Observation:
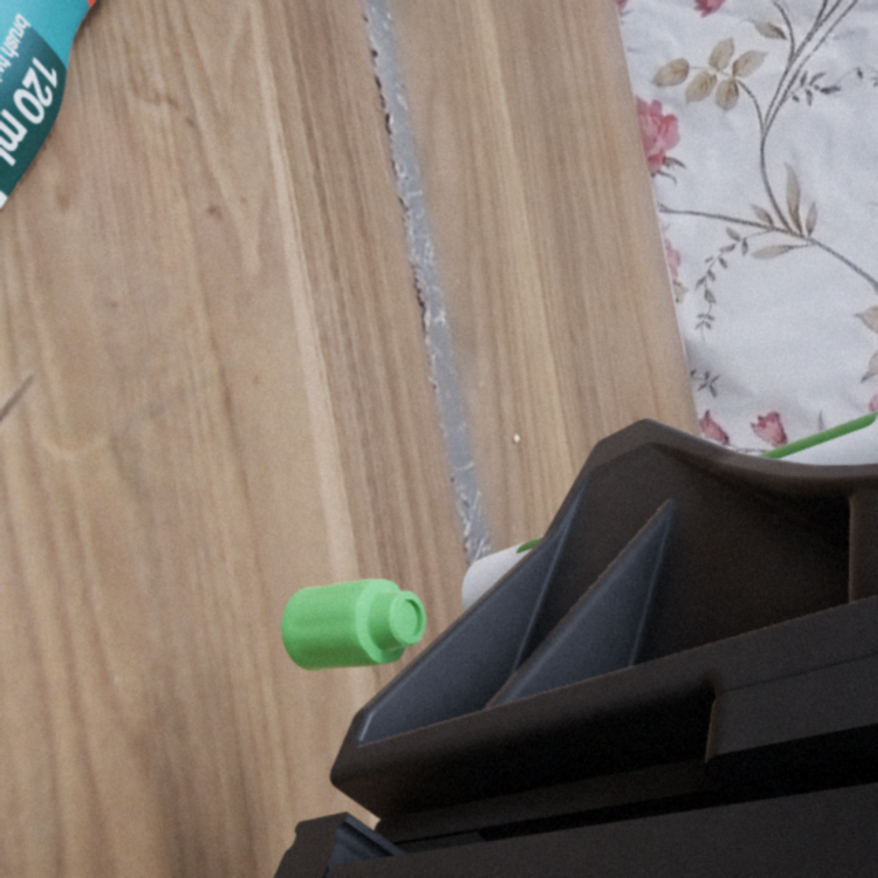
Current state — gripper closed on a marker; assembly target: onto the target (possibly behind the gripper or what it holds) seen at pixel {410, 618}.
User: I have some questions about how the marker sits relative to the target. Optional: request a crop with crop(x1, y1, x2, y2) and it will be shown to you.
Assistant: crop(370, 460, 620, 710)
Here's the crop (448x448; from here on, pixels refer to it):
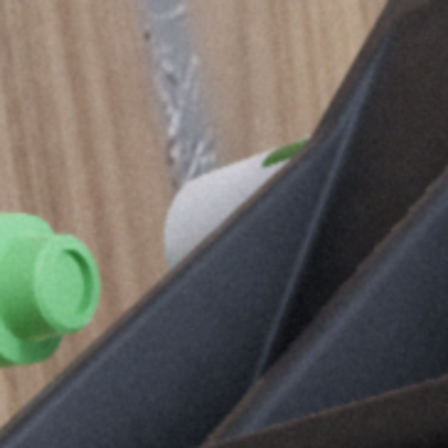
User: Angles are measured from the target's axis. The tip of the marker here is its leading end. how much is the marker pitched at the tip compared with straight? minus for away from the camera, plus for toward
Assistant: -12°
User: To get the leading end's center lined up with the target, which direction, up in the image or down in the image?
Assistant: Down
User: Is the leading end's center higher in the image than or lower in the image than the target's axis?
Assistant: Higher
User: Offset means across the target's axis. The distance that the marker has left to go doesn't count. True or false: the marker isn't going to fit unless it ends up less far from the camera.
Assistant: True
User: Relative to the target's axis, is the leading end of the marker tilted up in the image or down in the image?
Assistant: Down
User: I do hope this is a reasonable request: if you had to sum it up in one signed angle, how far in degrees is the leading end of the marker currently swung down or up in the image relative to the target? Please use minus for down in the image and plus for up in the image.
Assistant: -7°
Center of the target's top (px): [71, 283]
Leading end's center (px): [224, 254]
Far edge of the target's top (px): [103, 279]
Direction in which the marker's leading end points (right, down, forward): [-0.60, 0.33, 0.73]
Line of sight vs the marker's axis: 42°
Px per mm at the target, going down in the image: 9.5
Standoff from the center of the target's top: 15 mm
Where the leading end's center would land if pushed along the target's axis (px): [118, 266]
